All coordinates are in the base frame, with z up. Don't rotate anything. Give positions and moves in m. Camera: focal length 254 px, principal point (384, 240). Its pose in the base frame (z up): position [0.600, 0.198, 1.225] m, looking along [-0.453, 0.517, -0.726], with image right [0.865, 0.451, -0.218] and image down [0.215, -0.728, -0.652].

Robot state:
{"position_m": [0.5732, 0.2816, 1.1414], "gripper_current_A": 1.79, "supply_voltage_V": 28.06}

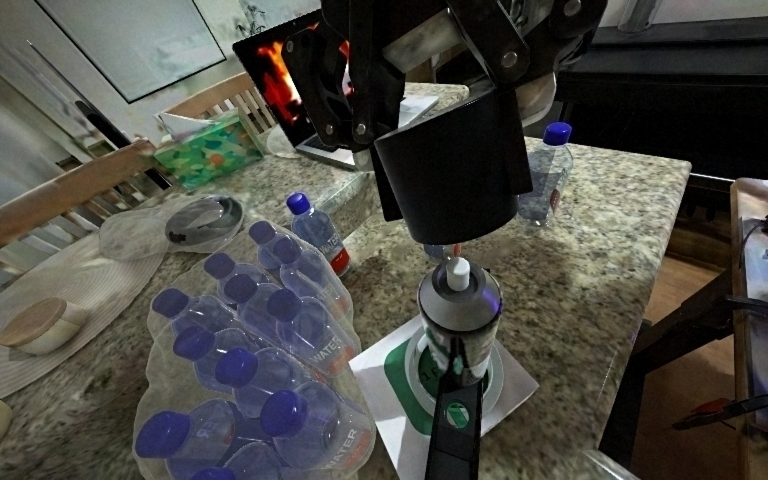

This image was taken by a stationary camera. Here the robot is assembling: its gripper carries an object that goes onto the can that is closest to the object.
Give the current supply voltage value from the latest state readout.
28.06 V
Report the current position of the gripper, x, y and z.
[0.5732, 0.2816, 1.1414]
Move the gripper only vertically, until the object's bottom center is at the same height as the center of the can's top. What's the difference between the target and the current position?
[0.0000, 0.0000, -0.0255]
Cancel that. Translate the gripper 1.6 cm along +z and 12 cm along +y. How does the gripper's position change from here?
[0.0000, 0.1200, 0.0160]
